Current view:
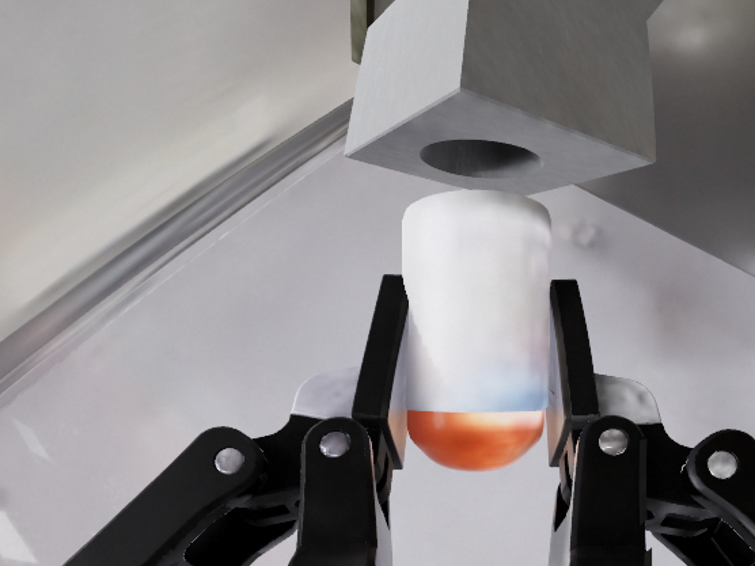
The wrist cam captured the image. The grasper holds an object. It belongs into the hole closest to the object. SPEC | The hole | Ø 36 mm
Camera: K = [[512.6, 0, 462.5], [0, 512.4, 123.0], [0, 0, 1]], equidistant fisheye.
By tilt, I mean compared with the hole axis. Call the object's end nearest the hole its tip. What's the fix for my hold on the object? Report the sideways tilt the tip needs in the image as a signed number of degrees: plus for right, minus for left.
4°
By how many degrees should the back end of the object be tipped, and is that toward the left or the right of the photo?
4°, toward the left.
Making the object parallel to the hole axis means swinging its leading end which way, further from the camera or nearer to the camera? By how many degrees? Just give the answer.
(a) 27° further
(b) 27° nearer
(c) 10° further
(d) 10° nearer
d
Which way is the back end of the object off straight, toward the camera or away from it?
Toward the camera, by 10°.
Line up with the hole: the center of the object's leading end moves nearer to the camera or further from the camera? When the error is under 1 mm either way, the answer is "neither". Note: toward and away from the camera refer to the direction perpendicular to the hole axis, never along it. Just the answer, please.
Further
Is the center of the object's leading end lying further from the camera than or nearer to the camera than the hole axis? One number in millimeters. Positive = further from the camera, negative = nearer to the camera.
-21.6
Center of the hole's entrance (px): (481, 161)
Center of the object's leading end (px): (476, 218)
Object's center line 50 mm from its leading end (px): (475, 432)
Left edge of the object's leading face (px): (403, 216)
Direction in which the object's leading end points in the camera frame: [0.01, -0.85, 0.53]
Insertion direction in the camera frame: [0.09, -0.93, 0.37]
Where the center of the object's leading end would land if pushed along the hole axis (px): (483, 135)
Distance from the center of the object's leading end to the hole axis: 21.6 mm
